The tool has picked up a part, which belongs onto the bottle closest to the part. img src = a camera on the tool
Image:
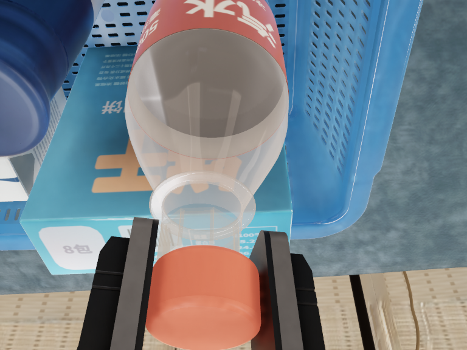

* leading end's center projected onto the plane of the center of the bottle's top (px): [205, 268]
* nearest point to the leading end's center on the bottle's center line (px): [198, 272]
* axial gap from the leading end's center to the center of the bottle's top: 1 mm
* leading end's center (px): [205, 272]
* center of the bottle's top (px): [199, 268]
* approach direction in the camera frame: [0.00, -0.72, 0.69]
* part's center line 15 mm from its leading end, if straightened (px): [203, 323]
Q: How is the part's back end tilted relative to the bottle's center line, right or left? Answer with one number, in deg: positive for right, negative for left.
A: 0
